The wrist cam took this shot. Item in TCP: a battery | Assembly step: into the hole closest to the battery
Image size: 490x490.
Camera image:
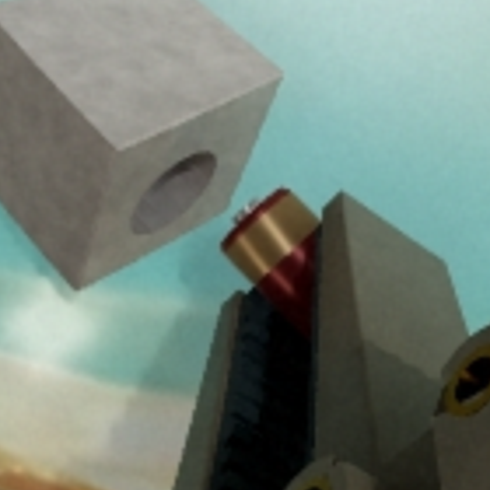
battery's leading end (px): [244, 208]
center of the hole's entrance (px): [174, 194]
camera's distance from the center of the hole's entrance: 14.2 cm
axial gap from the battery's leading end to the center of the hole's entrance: 10 mm
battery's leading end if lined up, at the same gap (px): [218, 236]
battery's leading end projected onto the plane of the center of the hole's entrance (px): [199, 167]
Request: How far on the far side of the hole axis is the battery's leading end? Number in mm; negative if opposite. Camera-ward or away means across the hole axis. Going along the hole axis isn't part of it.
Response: -1
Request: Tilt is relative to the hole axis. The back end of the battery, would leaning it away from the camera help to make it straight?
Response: No
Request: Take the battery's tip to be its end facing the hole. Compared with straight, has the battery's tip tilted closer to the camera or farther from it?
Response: Closer to the camera.
